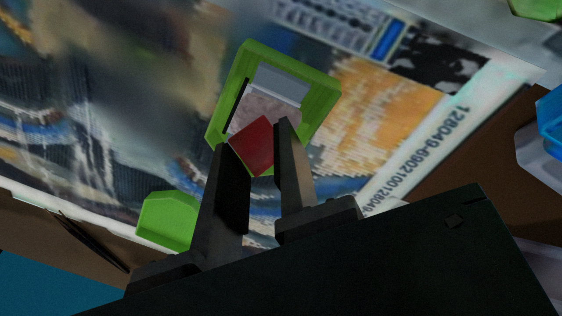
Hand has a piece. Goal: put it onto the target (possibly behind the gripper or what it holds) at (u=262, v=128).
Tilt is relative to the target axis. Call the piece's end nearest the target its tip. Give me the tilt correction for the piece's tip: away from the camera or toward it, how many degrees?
Toward the camera, 29°

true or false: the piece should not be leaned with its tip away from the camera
true

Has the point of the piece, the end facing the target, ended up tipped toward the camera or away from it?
Away from it

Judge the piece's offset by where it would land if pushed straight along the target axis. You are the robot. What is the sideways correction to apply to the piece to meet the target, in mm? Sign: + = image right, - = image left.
-2 mm

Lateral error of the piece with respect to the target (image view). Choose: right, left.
Right

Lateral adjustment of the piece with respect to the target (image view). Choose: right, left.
Left
